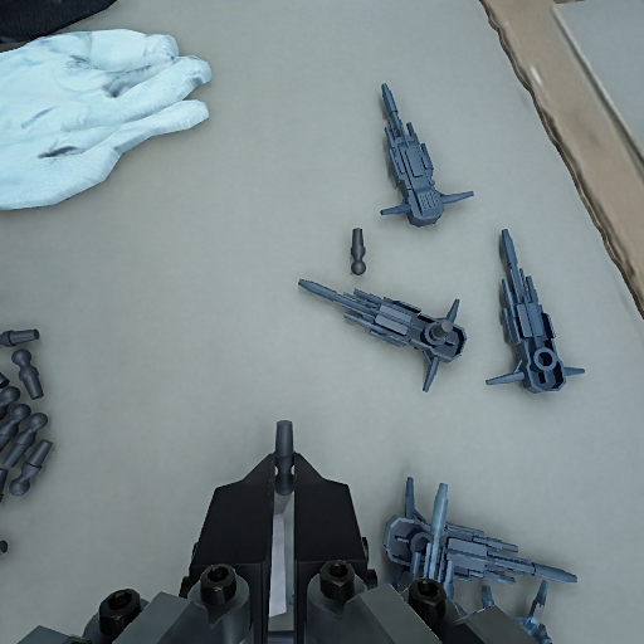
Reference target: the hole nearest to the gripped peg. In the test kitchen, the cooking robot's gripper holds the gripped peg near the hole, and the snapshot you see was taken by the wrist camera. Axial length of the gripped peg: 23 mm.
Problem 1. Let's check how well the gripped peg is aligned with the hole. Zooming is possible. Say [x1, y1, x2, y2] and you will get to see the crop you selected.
[190, 400, 350, 560]
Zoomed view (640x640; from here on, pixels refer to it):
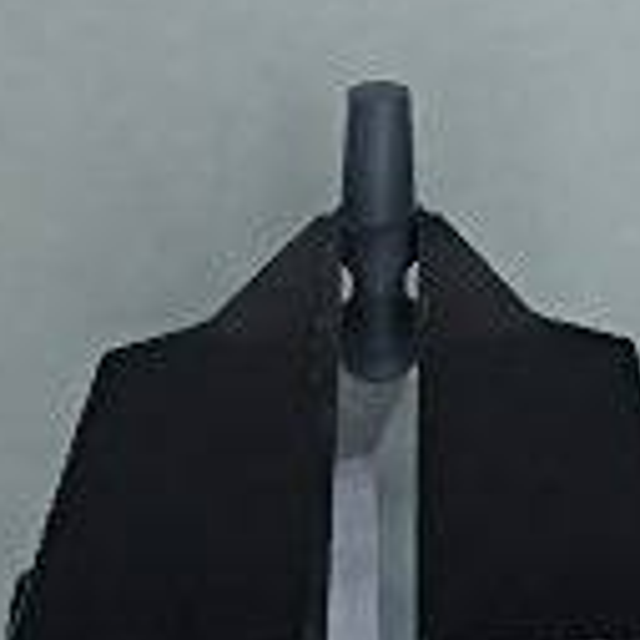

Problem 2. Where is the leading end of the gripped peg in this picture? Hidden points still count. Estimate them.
(379,379)

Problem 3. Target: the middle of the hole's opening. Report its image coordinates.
(270,400)

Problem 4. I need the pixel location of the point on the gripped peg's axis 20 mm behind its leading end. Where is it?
(379,129)

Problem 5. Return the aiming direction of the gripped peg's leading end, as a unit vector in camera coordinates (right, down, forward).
[-0.01, 0.99, 0.11]

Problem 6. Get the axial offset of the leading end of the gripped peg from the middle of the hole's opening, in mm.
2.4 mm

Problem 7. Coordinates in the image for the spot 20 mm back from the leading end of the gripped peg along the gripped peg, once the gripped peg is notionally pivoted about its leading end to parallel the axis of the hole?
(372,132)

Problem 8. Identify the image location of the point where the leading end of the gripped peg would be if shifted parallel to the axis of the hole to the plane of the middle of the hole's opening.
(379,408)

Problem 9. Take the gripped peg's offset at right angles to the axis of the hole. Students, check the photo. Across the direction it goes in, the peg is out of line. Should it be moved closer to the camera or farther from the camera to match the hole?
Farther

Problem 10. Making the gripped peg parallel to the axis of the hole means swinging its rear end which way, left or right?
Left

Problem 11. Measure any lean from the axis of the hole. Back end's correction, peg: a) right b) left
b

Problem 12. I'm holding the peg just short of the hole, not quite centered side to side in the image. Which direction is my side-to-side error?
Rightward.

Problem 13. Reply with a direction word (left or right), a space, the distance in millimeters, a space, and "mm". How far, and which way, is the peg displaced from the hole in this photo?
right 8.4 mm
